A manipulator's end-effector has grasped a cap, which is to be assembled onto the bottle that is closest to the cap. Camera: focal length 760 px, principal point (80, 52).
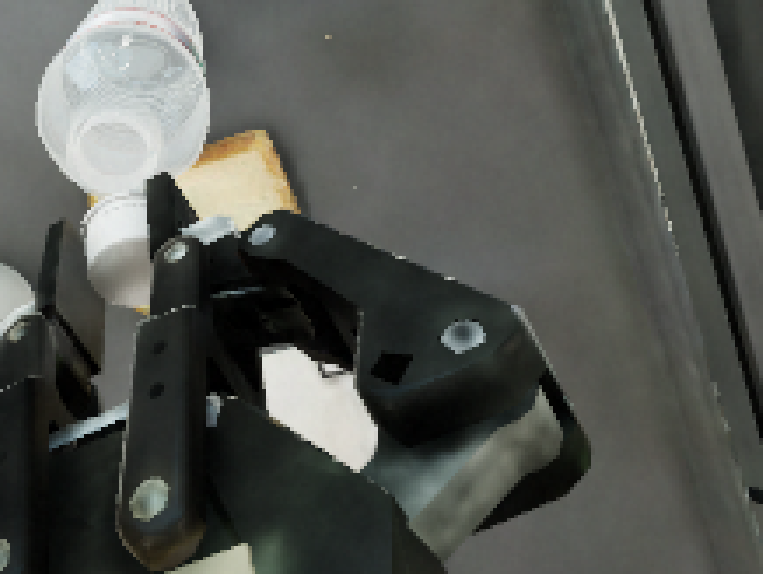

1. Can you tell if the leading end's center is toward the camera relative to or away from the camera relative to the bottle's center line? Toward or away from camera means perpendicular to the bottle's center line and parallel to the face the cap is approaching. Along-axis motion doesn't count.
Away

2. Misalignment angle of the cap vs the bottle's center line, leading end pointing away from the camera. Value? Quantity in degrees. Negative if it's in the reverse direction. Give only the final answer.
-16

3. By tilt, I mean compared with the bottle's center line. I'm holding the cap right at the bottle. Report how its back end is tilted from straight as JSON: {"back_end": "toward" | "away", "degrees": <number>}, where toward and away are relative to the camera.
{"back_end": "away", "degrees": 16}

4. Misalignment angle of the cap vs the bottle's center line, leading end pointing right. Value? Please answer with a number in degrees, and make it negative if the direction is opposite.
-11

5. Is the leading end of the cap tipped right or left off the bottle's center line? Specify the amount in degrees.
Left, 11 degrees
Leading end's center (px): (131, 228)
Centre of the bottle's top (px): (112, 157)
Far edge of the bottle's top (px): (106, 193)
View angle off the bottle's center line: 20 degrees

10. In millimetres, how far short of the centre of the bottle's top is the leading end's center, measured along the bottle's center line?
Unclear from this far: probably 4 to 27 mm. A closer look would settle it.
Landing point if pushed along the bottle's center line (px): (134, 207)
